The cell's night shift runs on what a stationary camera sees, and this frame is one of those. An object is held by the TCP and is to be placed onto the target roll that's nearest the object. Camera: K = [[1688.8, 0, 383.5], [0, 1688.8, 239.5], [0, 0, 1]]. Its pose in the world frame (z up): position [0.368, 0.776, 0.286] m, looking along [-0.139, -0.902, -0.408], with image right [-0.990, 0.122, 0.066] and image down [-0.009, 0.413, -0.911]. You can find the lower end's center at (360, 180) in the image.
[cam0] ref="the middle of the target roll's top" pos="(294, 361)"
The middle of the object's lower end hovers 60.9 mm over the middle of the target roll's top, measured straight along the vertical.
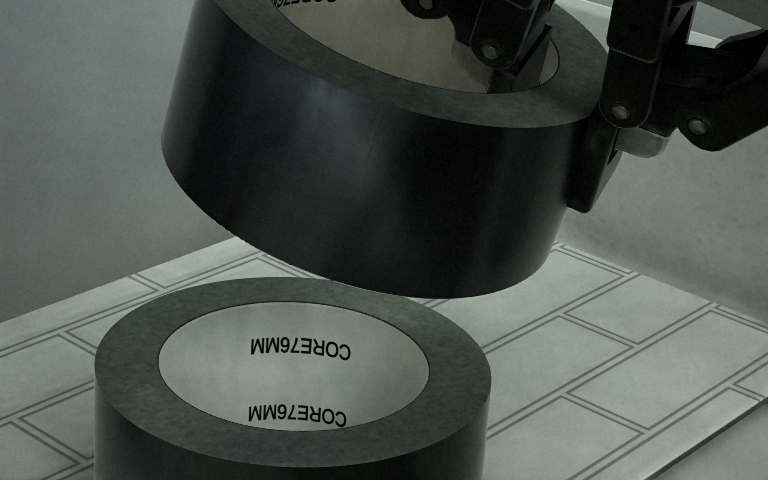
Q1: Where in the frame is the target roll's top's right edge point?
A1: (492, 372)

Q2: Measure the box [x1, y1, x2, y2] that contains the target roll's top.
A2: [95, 276, 491, 466]

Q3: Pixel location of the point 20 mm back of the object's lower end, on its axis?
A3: (381, 116)

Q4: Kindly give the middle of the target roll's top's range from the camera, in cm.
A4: 48.6 cm

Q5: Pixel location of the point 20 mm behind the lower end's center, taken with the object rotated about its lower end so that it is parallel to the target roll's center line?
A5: (365, 110)

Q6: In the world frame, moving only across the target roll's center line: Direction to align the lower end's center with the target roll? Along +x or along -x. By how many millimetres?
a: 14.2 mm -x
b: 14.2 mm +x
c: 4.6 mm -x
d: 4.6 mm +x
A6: b

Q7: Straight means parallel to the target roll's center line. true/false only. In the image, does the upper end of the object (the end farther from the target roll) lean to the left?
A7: false

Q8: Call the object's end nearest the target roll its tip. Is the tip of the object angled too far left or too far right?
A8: Too far left

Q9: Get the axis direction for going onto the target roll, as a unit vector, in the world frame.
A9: [0.00, 0.00, -1.00]

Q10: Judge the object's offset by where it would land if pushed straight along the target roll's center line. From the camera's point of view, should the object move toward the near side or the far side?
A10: Toward the far side.

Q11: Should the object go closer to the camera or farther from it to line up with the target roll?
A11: Farther

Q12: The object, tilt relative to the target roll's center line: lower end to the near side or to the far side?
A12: far side

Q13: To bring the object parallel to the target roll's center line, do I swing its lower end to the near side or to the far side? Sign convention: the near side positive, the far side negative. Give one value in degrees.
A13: 7

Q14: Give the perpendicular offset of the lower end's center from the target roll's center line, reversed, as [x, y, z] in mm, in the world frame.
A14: [14.2, -11.4, 0.0]

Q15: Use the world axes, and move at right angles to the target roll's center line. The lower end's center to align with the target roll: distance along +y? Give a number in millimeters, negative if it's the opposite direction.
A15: -11.4
